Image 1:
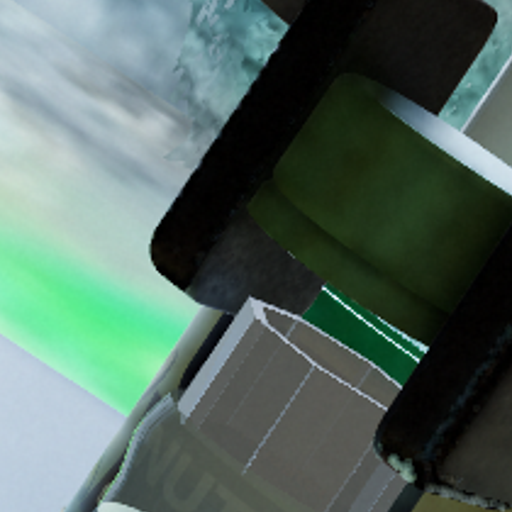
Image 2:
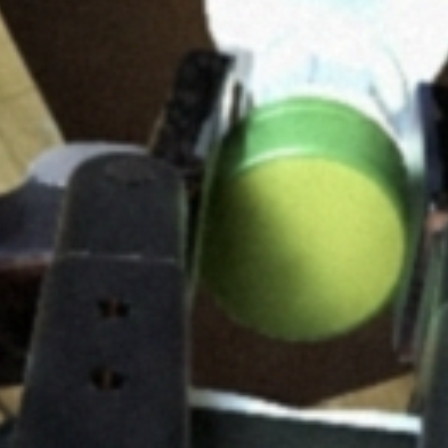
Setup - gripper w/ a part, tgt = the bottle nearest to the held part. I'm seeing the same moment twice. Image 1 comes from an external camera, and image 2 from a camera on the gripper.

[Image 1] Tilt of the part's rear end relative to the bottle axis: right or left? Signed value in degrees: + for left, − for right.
-1
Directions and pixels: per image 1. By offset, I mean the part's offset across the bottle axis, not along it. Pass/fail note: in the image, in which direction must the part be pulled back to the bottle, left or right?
Right
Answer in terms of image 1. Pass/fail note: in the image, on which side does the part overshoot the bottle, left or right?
Left
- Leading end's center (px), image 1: [368, 289]
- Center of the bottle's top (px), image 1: [344, 364]
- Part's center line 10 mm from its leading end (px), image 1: [428, 202]
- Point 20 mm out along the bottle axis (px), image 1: [462, 189]
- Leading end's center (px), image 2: [308, 190]
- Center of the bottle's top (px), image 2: [322, 156]
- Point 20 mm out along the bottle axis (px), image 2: [317, 226]
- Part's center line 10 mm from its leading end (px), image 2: [305, 225]
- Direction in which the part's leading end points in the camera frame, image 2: [-0.05, -0.35, 0.93]
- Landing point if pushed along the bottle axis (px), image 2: [310, 166]
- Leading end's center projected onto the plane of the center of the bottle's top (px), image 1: [325, 353]
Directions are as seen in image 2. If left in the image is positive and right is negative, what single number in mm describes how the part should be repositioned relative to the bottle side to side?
-1.6 mm
